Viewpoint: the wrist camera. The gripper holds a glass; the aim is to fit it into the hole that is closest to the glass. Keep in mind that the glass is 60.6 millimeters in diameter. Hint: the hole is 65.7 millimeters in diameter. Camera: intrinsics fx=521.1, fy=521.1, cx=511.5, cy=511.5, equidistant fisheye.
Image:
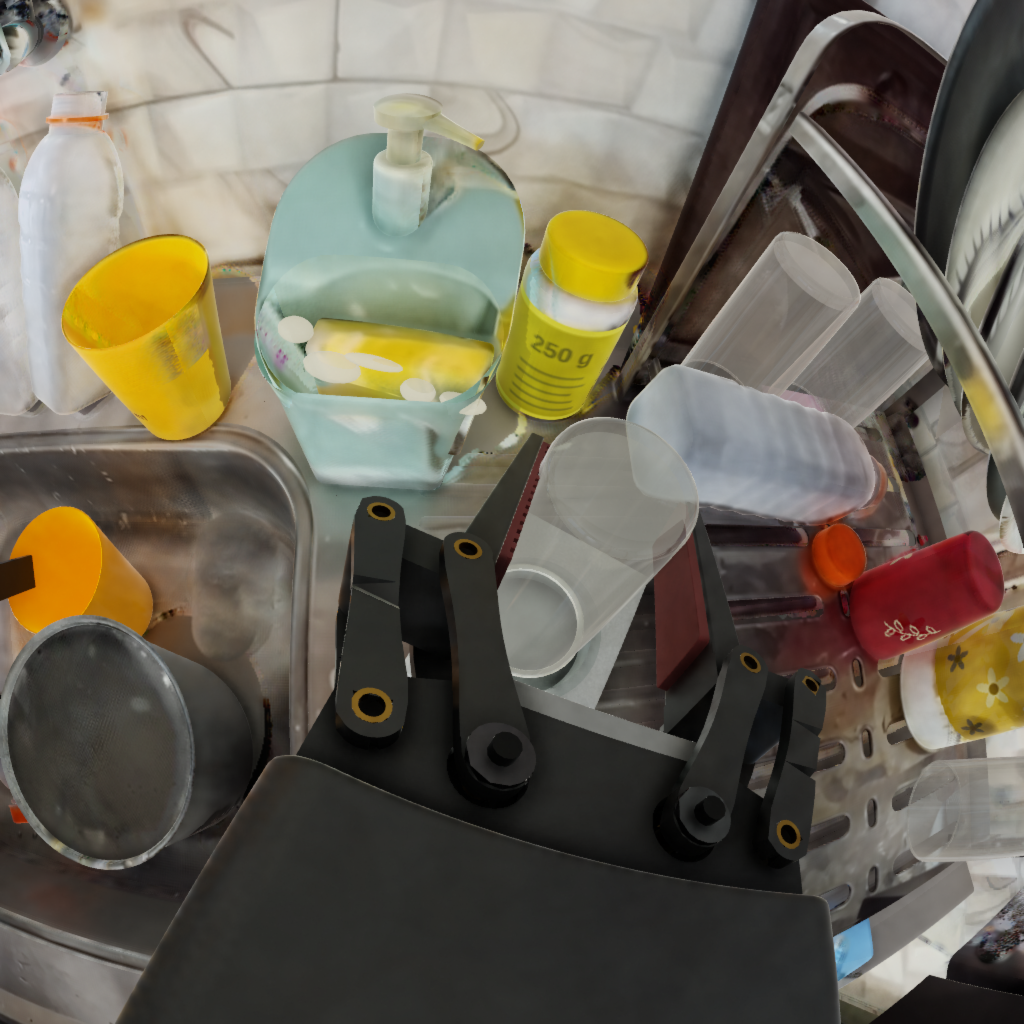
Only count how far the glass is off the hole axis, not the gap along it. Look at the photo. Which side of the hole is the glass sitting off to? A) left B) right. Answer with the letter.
A
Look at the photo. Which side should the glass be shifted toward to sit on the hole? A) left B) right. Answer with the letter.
B
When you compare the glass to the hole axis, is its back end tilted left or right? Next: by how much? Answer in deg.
1° right
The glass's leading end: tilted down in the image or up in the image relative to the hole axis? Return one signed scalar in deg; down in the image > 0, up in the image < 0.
6
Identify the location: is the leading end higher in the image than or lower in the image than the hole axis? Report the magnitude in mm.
3.0 mm higher
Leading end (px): (525, 620)
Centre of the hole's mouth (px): (530, 627)
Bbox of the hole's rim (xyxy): [466, 567, 591, 691]
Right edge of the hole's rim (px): (591, 629)
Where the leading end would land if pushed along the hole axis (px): (523, 622)
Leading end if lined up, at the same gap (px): (532, 626)
